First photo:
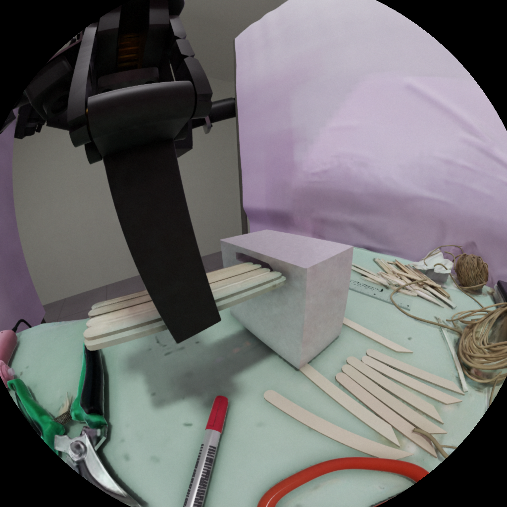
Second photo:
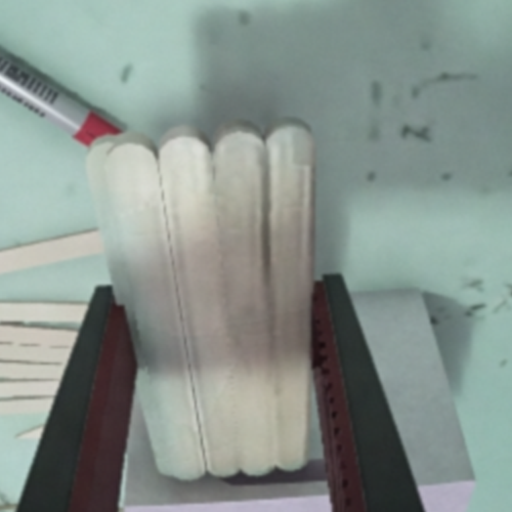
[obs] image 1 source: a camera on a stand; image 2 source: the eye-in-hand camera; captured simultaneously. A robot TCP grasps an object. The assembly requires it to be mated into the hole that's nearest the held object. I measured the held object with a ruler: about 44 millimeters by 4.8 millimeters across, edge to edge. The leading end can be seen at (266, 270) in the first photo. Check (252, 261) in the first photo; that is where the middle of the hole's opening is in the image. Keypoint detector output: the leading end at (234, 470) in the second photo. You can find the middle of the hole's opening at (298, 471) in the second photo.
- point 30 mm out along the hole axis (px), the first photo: (216, 272)
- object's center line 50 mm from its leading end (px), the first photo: (196, 292)
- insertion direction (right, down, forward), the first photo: [0.81, -0.23, 0.54]
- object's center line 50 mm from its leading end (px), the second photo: (222, 360)
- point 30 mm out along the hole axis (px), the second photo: (298, 409)
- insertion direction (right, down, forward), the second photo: [0.05, 0.73, 0.69]
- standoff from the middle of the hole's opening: 1.5 mm
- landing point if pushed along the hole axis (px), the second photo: (234, 473)
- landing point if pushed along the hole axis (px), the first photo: (268, 269)
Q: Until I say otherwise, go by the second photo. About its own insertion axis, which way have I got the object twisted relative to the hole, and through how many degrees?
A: Counterclockwise, through 2 degrees.
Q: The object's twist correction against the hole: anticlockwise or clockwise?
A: The twist correction is clockwise.
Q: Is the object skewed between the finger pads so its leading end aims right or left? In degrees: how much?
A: 0°
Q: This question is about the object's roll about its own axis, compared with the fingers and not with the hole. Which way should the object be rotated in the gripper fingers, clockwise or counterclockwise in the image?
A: Clockwise
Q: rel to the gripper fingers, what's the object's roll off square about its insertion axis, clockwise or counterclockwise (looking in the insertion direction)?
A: counterclockwise
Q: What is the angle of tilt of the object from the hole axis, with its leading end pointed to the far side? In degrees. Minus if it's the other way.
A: 1
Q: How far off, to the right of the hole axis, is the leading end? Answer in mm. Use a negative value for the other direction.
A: -18.9
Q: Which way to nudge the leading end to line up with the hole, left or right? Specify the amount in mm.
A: right, 18.9 mm
